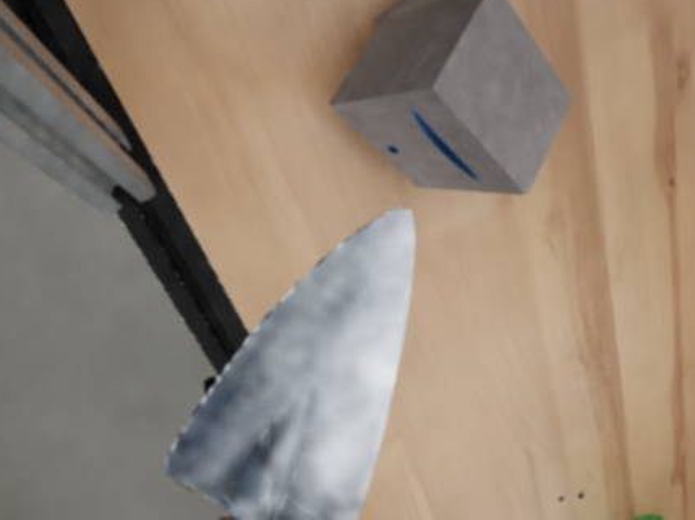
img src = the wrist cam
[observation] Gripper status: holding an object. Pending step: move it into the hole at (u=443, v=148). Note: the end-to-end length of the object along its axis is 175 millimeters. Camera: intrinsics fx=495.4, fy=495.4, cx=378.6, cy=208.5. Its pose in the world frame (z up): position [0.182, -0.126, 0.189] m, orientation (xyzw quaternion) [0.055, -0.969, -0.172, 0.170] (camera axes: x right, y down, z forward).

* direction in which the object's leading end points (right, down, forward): [0.47, -0.83, 0.31]
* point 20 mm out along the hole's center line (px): x=413, y=202

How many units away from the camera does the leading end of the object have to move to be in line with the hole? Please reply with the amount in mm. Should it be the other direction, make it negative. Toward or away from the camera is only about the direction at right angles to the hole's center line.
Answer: +19.4

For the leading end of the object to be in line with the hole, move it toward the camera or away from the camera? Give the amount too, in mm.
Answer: 19.4 mm away
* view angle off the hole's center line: 64°

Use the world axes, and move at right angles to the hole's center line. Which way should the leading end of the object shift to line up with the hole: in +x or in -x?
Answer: -x
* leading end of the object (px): x=409, y=209
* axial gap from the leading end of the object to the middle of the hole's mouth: 28.6 mm

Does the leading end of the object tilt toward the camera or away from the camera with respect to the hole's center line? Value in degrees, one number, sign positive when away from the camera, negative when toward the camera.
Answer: +2

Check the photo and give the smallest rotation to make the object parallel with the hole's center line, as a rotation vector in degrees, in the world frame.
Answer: [-2, 1, 1]

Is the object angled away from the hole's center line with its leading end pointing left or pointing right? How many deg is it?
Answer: 0°
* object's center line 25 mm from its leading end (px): x=361, y=297
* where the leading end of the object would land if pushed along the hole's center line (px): x=458, y=119

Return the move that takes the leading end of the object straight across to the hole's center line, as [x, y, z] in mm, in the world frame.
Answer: [-5.4, 11.0, -15.0]

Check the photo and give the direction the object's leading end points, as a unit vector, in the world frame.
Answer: [-0.51, -0.75, -0.42]
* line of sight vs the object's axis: 70°

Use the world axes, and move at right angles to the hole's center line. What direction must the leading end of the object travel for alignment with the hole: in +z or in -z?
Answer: -z
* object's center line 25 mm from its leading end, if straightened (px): x=361, y=297
